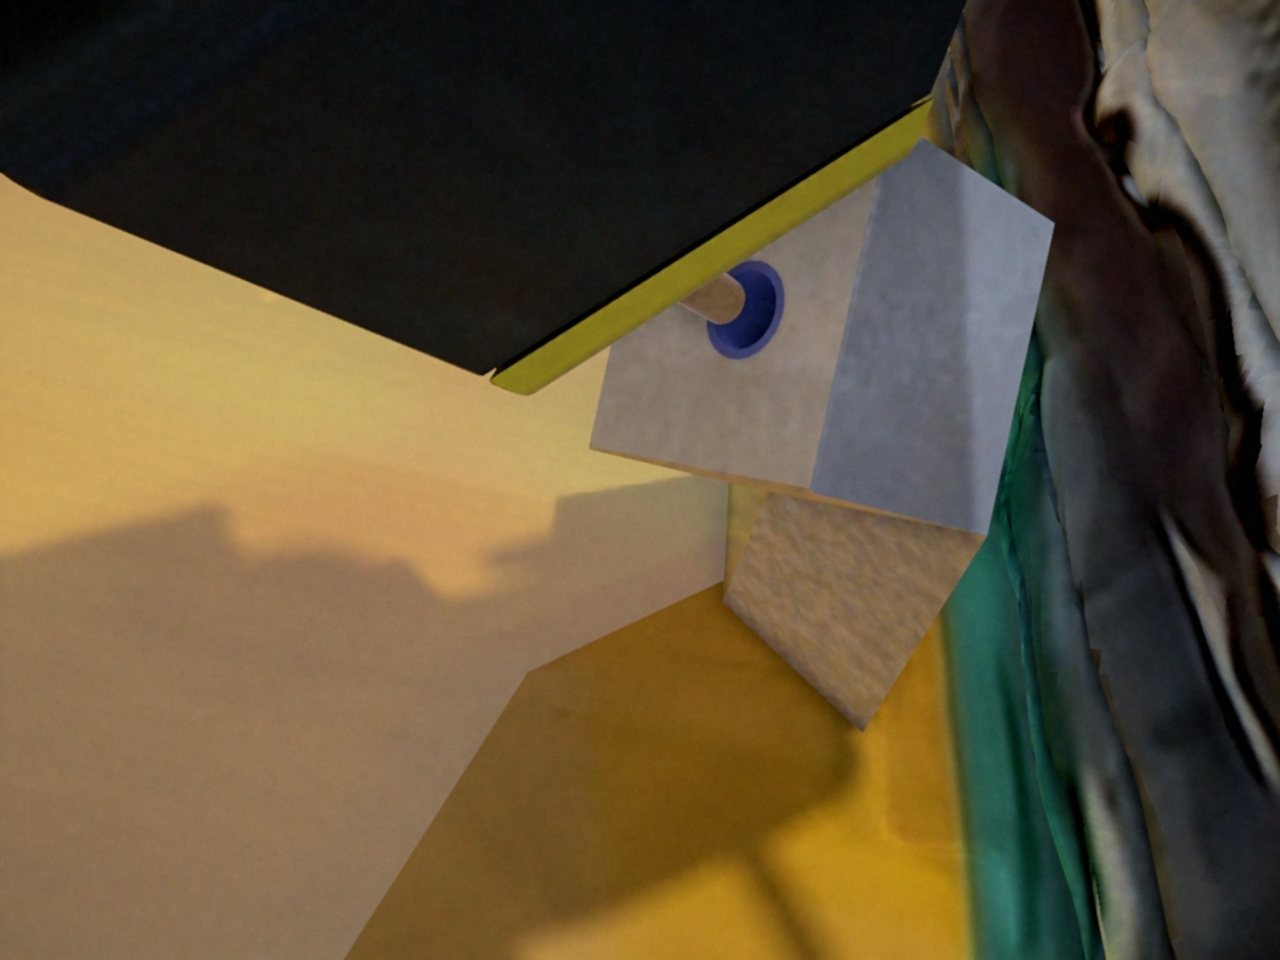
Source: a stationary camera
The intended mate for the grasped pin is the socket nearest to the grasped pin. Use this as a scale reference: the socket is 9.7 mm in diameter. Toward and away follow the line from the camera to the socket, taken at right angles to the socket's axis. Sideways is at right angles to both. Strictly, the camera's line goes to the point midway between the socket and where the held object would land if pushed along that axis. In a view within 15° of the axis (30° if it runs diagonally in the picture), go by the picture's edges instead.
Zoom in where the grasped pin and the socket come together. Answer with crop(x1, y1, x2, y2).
crop(670, 240, 820, 390)
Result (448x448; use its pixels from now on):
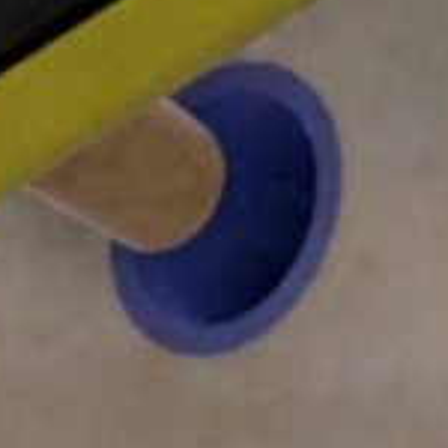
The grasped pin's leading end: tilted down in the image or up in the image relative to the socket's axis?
down
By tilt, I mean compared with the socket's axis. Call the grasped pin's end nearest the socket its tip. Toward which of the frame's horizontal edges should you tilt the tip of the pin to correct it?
Toward the top edge
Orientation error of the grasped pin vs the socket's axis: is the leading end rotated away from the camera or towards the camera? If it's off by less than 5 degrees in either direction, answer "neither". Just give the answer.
away
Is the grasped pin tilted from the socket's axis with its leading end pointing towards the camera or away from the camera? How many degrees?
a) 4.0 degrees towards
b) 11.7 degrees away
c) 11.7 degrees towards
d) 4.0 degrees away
b
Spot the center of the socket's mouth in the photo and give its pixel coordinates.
[222, 208]
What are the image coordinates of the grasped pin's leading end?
[168, 188]
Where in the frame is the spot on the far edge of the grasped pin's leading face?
[114, 165]
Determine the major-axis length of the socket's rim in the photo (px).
245 px
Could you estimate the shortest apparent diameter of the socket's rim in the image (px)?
175 px
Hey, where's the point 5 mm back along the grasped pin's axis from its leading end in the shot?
[108, 150]
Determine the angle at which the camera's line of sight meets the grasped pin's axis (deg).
33.3 degrees
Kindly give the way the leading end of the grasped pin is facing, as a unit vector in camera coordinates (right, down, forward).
[0.52, 0.17, 0.84]
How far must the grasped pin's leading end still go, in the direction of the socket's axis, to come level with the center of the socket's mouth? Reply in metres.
0.0034 m
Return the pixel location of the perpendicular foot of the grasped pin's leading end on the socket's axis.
[168, 187]
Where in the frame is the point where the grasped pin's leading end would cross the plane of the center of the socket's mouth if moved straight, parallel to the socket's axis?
[223, 210]
